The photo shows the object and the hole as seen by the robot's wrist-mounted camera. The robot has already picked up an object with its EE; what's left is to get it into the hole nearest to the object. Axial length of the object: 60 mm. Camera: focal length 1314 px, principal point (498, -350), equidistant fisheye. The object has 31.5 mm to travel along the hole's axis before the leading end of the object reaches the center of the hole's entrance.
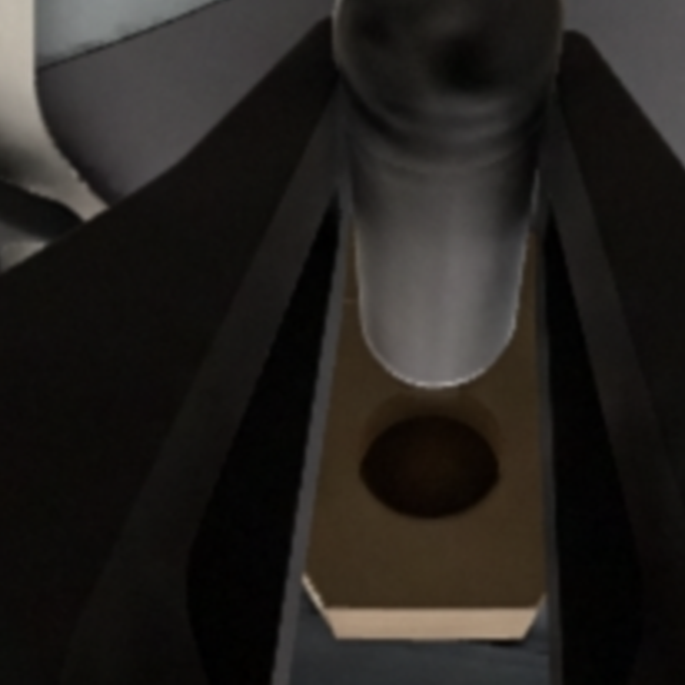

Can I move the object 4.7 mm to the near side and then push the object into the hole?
Not yet. Tilt the object's tail end 3.6 degrees to the near side, pivoting on its leading end. Then make that move, and push it straight in.
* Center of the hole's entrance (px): (430, 451)
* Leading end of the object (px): (435, 333)
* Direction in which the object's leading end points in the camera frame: [-0.05, 0.81, 0.58]
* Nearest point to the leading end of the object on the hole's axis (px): (434, 372)
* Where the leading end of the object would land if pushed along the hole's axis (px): (430, 417)
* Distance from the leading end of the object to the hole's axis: 4.7 mm
